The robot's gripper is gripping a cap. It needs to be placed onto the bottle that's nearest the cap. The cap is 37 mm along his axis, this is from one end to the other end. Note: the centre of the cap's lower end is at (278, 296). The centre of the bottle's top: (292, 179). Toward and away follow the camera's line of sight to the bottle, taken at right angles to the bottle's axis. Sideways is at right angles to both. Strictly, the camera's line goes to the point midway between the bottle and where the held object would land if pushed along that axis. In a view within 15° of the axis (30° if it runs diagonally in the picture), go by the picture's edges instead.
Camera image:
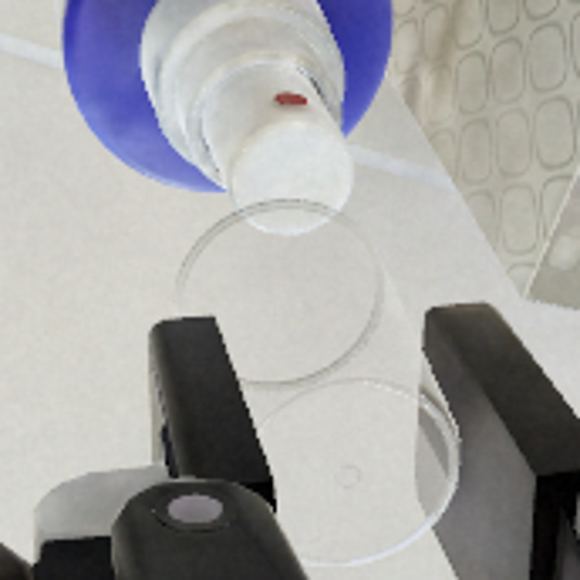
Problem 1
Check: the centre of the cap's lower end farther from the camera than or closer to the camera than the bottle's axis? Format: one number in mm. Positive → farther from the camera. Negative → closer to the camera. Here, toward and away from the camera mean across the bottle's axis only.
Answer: -4
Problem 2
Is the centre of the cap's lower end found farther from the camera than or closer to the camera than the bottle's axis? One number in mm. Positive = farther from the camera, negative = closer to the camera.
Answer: -4
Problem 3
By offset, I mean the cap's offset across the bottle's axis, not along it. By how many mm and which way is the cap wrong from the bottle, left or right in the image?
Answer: 7 mm left
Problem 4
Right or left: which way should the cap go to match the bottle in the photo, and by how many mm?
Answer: Right, 7 mm
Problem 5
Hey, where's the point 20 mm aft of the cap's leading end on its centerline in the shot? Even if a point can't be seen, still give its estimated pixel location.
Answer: (313, 385)
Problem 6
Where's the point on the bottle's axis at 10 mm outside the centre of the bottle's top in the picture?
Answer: (307, 212)
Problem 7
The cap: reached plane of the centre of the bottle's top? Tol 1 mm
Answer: no
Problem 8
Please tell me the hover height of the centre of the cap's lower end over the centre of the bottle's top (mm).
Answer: 33
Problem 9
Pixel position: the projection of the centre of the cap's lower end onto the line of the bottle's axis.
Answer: (346, 299)
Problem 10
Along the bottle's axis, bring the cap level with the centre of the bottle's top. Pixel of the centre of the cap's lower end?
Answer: (233, 176)
